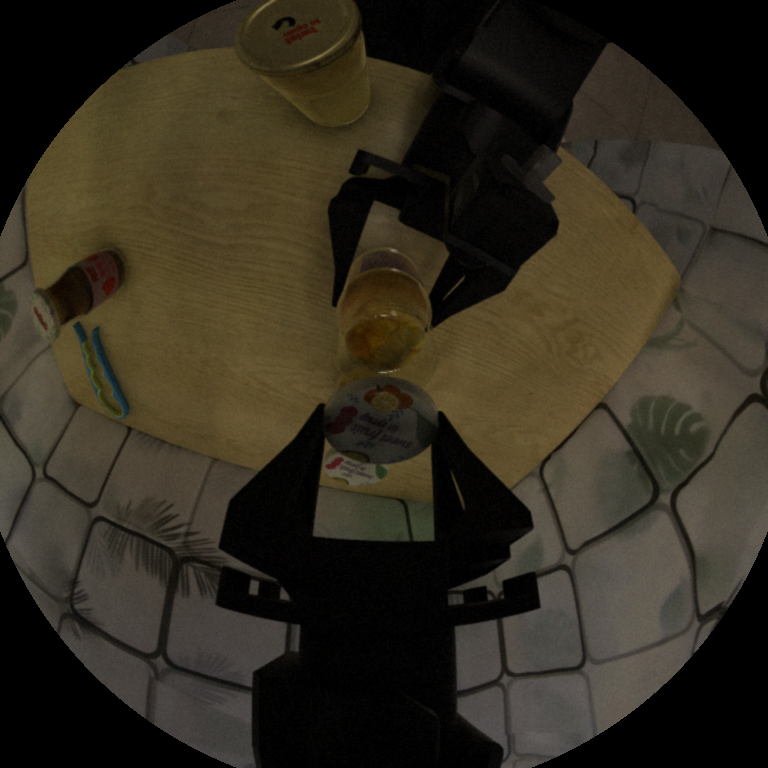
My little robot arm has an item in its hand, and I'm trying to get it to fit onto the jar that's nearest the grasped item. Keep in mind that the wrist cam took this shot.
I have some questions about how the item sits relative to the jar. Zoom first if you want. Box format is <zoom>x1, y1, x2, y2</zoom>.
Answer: <zoom>270, 290, 530, 550</zoom>
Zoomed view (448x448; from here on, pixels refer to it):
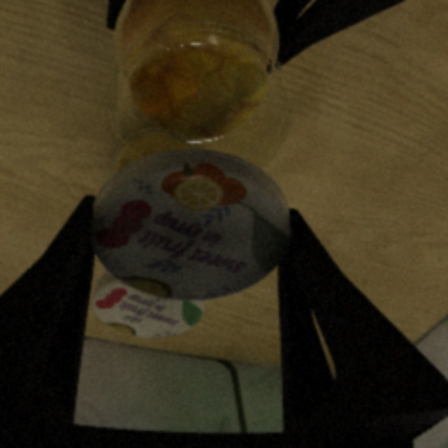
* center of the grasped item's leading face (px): [190, 225]
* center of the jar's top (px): [199, 124]
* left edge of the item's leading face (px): [92, 226]
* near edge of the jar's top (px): [198, 38]
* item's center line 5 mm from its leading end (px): [190, 237]
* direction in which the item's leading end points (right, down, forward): [-0.01, -0.64, 0.77]
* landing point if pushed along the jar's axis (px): [190, 193]
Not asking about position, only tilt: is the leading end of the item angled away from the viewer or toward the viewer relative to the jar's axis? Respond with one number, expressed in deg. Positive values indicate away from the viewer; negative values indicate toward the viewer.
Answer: -1
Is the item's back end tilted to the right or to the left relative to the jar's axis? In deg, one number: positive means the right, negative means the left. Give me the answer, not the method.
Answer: 0
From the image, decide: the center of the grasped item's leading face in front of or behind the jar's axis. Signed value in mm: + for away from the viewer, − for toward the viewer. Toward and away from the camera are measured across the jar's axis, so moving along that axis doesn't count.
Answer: 27
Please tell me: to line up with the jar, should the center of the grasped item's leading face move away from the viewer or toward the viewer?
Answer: toward
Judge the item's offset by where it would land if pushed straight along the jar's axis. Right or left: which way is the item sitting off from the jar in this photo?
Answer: left
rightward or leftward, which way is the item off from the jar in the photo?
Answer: leftward
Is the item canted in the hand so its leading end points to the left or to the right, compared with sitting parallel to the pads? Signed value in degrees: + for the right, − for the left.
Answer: -1
